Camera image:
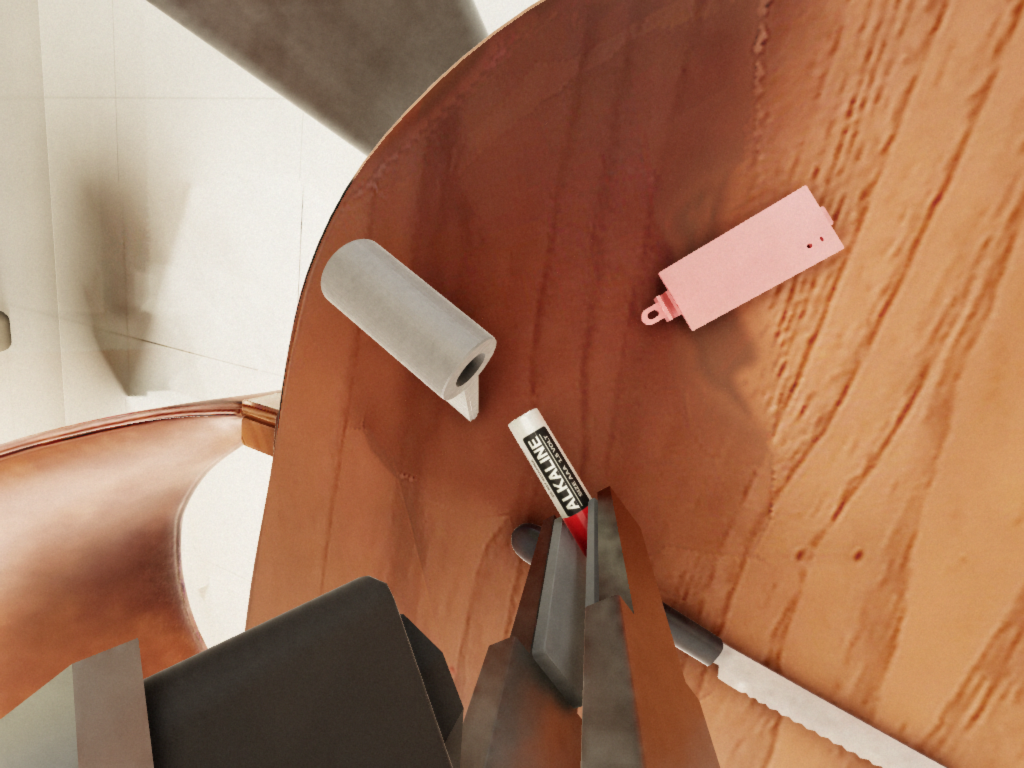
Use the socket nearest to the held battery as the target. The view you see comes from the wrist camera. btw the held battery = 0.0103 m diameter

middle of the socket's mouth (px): [470, 369]
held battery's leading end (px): [521, 415]
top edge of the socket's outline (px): [484, 353]
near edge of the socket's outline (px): [466, 366]
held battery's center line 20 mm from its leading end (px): [556, 474]
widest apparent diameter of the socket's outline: 43 px
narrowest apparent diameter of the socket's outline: 11 px
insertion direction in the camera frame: [-0.76, -0.63, 0.15]
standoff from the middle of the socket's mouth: 20.5 mm
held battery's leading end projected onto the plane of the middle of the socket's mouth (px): [471, 373]
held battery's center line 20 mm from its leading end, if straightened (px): [574, 459]
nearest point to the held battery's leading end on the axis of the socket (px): [523, 413]

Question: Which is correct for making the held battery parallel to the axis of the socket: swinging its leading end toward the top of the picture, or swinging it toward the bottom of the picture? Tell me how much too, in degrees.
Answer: 19° down

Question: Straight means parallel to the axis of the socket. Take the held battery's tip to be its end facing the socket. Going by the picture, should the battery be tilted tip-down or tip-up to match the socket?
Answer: tip-down

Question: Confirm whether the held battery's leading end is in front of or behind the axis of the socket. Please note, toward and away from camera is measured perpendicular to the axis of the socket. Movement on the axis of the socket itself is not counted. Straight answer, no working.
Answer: behind

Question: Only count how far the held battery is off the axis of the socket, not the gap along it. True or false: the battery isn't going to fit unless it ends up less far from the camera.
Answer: True
